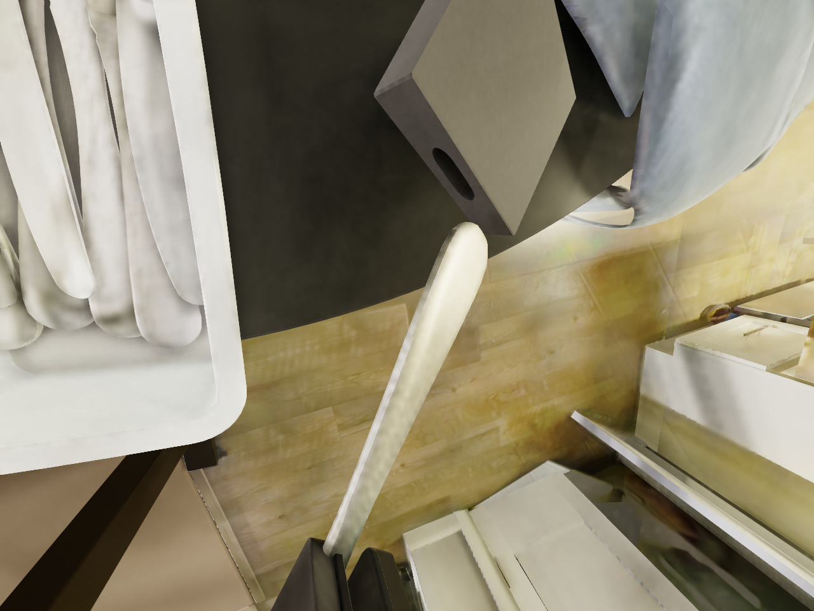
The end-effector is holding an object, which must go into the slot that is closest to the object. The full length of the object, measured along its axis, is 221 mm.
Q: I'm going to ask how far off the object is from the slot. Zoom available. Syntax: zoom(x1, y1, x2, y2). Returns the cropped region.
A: zoom(340, 80, 710, 450)
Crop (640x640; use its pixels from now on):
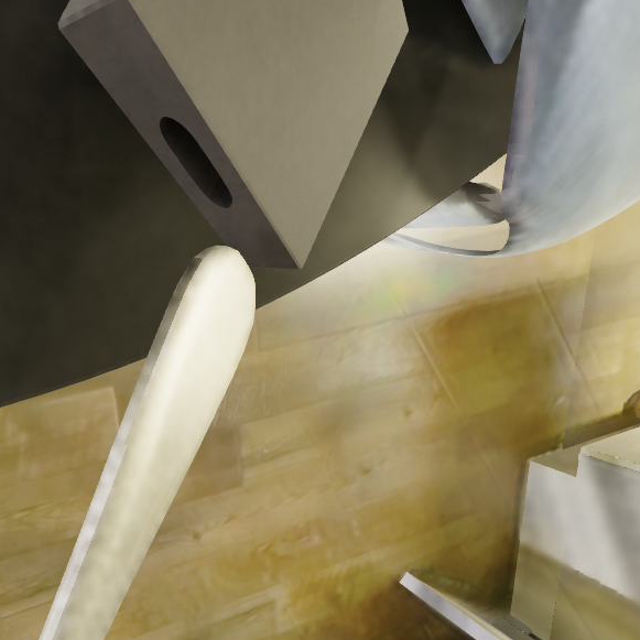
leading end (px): [240, 258]
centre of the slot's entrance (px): [198, 166]
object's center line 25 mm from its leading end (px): [183, 387]
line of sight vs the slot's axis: 57 deg
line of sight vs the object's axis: 58 deg
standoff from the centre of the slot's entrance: 10.7 mm
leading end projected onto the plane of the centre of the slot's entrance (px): [265, 205]

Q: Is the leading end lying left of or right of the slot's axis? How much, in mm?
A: right, 13.2 mm

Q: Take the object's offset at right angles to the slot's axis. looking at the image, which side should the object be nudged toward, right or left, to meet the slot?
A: left

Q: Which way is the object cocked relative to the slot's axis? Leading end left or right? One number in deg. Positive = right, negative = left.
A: 0

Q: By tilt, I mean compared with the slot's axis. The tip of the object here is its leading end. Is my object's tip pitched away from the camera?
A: Yes.

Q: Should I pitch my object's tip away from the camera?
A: No.

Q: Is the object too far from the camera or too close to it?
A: Too far from the camera, by 2.1 mm.
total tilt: 6 deg
